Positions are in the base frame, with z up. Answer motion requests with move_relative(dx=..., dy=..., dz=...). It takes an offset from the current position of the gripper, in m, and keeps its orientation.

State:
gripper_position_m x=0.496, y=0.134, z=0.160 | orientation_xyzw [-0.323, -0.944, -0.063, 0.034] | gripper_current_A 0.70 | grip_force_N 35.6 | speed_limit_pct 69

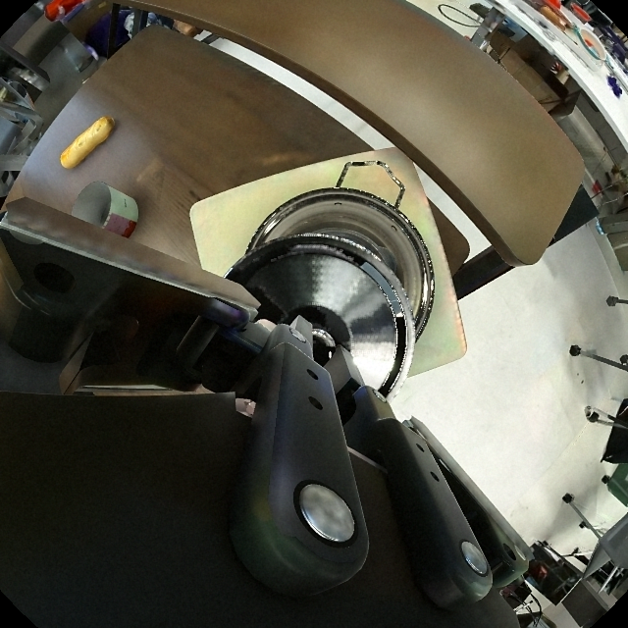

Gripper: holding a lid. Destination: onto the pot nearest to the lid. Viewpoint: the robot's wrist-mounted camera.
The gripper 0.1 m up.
move_relative(dx=0.000, dy=0.000, dz=0.100)
